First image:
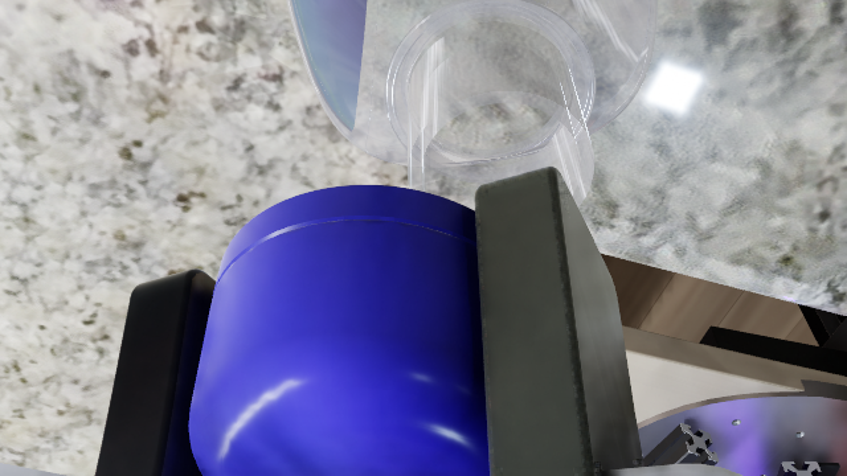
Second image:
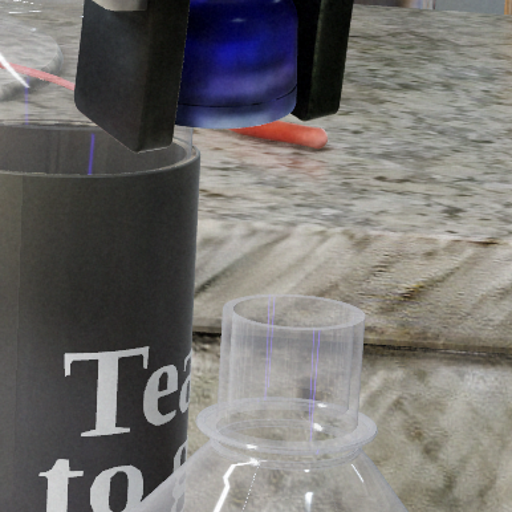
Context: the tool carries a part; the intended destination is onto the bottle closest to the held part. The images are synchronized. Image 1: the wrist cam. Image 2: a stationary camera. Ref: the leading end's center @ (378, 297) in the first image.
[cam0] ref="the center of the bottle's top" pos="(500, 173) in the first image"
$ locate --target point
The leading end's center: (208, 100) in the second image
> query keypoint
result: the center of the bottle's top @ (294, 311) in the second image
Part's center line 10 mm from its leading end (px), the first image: (370, 383)
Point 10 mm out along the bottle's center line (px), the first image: (506, 218)
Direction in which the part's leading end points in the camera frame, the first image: [0.03, -0.73, 0.69]
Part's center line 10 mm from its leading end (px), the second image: (210, 46)
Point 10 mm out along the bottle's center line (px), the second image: (297, 256)
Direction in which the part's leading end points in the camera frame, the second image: [-0.07, 0.93, 0.37]
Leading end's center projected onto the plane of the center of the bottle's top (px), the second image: (199, 297)
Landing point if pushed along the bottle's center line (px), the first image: (387, 109)

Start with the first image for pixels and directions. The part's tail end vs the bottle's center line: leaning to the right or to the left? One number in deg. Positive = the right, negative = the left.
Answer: -2.7

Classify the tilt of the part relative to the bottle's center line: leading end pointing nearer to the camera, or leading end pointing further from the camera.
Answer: Nearer

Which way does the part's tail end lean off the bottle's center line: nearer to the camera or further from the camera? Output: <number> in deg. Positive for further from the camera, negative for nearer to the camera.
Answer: 8.1

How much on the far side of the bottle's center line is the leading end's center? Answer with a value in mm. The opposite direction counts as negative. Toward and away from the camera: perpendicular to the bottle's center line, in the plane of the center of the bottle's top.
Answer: -11

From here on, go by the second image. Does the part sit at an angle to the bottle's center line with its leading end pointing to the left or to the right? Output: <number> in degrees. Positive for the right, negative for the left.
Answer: 0.3
